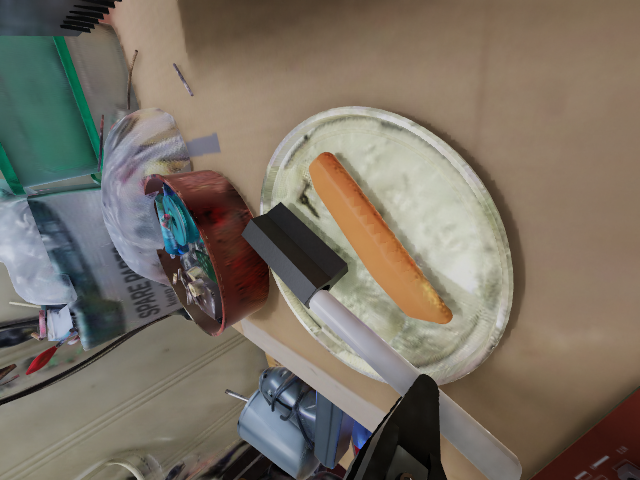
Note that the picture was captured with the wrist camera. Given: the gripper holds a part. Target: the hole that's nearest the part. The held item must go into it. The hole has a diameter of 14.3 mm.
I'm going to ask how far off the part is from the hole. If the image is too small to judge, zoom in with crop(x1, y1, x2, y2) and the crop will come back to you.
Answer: crop(270, 270, 410, 410)
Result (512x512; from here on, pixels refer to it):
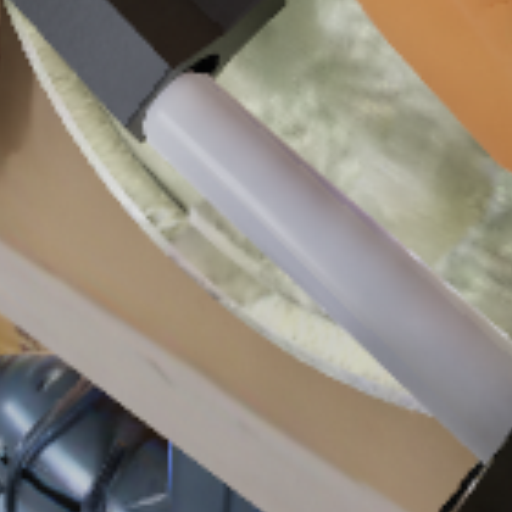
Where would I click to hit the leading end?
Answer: (169, 100)
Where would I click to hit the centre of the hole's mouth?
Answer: (184, 88)
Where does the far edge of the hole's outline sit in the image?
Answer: (192, 98)
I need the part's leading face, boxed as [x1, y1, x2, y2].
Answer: [138, 67, 198, 134]
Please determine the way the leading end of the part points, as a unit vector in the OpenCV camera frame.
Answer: [-0.71, -0.55, 0.44]
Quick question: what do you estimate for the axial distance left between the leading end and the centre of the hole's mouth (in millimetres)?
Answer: 1
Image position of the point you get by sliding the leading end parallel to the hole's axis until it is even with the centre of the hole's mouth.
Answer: (162, 93)
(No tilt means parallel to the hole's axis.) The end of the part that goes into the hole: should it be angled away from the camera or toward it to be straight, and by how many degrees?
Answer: Toward the camera, 4°
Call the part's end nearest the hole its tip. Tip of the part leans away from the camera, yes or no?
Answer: Yes
